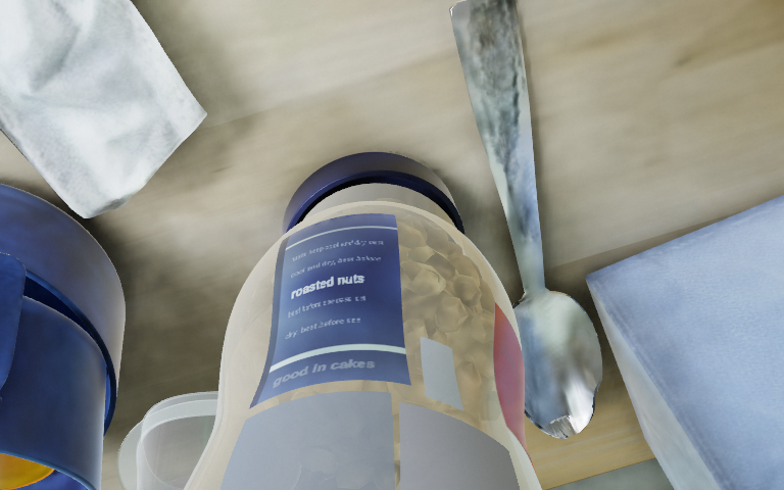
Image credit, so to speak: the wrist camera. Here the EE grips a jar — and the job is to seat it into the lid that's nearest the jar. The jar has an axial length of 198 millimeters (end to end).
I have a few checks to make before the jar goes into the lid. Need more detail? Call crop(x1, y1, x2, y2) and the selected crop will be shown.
crop(120, 30, 580, 490)
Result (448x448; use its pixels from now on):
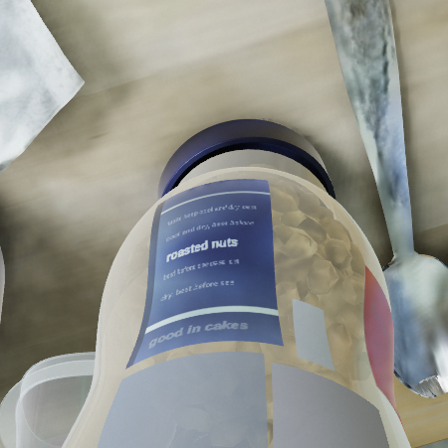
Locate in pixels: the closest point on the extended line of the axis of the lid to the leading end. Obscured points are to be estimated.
[251, 228]
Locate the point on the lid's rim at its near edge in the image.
[232, 144]
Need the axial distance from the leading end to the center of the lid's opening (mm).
7.0 mm
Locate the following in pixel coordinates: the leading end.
[250, 227]
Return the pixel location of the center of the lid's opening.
[248, 218]
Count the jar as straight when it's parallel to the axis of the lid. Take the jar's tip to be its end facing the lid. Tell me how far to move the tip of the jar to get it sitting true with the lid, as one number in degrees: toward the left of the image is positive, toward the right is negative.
6°
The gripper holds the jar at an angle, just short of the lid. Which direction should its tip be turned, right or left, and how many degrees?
Left, 6 degrees
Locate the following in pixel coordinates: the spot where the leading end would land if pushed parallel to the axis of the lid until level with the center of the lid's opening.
[248, 217]
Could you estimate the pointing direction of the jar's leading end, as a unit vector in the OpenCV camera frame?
[-0.01, -0.45, 0.90]
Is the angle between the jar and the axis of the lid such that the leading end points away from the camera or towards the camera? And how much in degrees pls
Away, 7°
